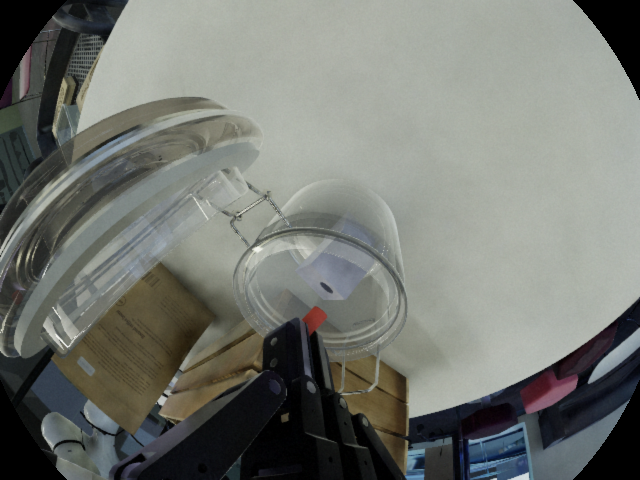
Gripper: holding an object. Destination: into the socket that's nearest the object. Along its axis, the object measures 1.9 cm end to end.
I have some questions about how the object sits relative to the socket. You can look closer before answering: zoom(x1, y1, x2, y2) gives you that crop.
zoom(290, 280, 390, 380)
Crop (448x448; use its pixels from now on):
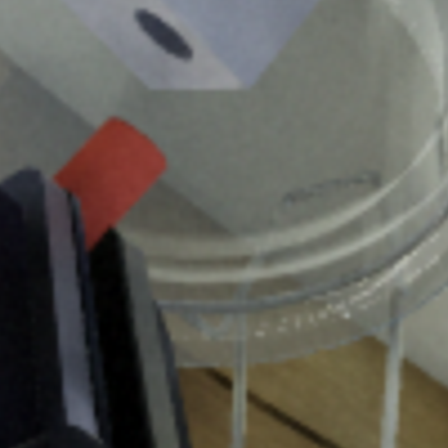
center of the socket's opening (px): [163, 35]
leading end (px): [140, 140]
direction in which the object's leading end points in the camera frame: [0.64, -0.65, 0.42]
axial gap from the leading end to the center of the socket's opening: 15.5 mm
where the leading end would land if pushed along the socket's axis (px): [217, 48]
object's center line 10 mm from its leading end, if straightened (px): [87, 201]
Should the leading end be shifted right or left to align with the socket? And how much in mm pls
6.5 mm left
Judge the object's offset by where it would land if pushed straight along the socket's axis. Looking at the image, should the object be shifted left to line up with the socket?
Yes
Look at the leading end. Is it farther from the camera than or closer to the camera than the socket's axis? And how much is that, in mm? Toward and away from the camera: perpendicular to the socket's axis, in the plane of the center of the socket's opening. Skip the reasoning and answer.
10.2 mm closer
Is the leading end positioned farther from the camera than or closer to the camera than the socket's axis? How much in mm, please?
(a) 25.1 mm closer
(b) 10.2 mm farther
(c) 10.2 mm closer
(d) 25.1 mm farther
c
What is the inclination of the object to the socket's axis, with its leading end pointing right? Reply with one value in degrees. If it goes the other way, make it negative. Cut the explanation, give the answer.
0
